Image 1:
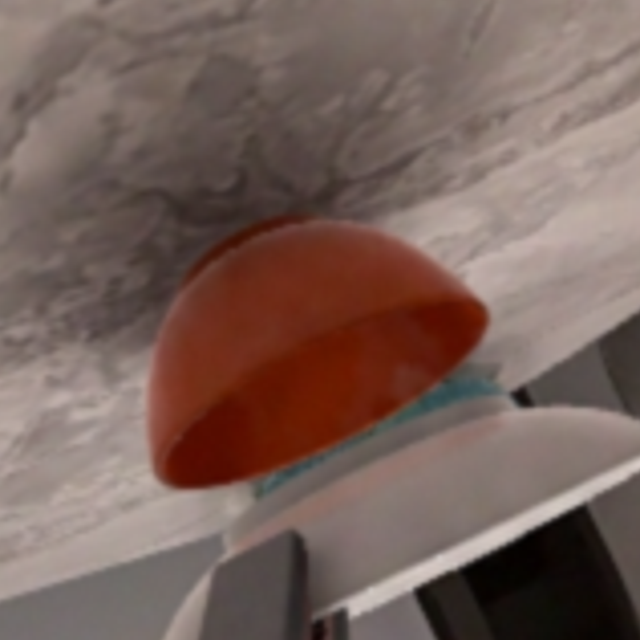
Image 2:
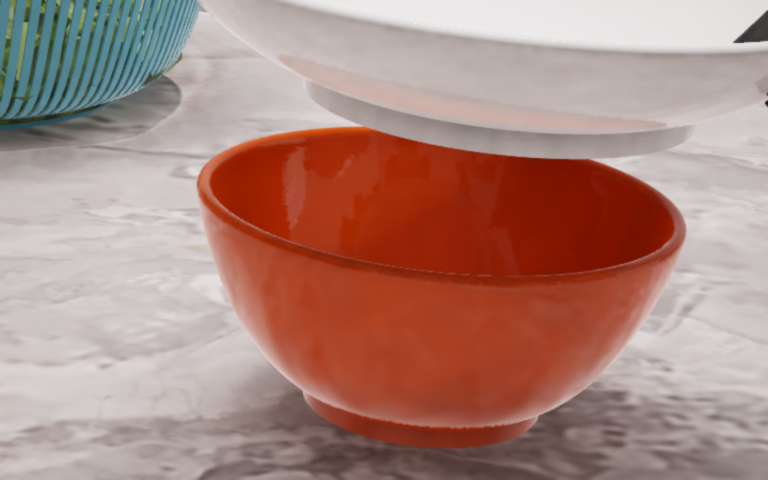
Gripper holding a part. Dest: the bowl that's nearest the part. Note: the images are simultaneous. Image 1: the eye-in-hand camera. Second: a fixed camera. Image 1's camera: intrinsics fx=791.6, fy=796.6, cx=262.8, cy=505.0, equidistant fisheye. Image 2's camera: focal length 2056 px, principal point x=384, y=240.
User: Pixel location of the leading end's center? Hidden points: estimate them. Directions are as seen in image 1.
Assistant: x=368, y=474

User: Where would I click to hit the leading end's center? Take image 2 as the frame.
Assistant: x=499, y=101

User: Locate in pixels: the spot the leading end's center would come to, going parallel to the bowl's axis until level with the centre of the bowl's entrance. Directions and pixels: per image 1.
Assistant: x=324, y=384

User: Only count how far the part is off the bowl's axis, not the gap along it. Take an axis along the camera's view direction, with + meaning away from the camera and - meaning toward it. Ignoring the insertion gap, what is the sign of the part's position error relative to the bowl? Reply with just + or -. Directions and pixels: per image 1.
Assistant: -

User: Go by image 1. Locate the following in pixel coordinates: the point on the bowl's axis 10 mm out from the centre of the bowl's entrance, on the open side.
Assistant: x=341, y=433

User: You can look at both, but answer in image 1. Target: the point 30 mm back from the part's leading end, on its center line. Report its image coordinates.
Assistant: x=416, y=573

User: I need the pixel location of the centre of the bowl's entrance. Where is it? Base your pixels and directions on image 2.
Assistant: x=442, y=194

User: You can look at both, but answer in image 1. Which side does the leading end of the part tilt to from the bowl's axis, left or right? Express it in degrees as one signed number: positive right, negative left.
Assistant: 0

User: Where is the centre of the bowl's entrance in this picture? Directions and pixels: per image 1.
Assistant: x=327, y=404

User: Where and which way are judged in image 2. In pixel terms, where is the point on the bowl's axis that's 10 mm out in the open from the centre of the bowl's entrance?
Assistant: x=446, y=153

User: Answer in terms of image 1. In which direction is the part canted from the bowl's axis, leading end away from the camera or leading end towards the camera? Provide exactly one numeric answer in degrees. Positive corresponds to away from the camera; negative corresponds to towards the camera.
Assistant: 0

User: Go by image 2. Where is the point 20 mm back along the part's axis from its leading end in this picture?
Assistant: x=509, y=12

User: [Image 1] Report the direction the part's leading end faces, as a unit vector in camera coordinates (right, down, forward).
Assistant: [-0.41, -0.89, 0.19]

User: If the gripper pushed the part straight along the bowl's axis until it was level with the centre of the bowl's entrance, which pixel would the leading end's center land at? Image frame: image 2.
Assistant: x=485, y=223

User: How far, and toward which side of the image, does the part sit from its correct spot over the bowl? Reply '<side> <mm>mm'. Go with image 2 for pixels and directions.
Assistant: right 11mm

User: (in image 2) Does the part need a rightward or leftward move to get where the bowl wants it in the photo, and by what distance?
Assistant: Leftward, 11 mm
